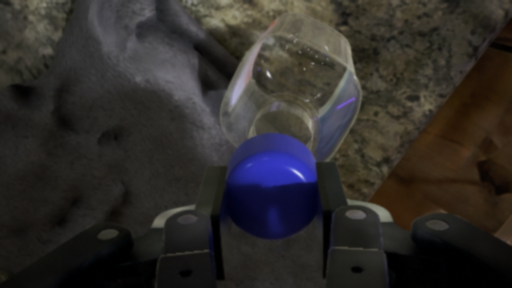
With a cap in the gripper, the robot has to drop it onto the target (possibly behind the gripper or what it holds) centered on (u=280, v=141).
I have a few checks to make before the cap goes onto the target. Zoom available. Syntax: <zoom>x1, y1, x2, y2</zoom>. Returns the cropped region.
<zoom>170, 70, 350, 250</zoom>
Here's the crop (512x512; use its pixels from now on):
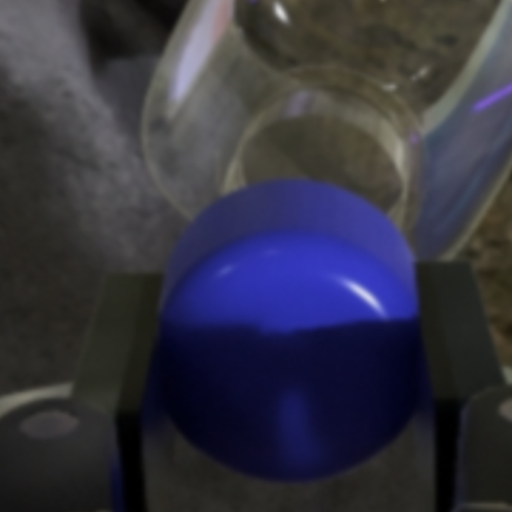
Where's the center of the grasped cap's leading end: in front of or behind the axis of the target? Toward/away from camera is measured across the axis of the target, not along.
behind
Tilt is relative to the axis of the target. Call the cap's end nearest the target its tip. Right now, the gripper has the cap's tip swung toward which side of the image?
Left
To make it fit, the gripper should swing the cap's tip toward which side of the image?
Right
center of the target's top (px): x=313, y=202
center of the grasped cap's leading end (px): x=291, y=300
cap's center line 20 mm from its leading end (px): x=289, y=375
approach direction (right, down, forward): [0.12, -0.34, 0.93]
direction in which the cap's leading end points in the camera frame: [0.04, -0.34, 0.94]
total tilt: 4.7°
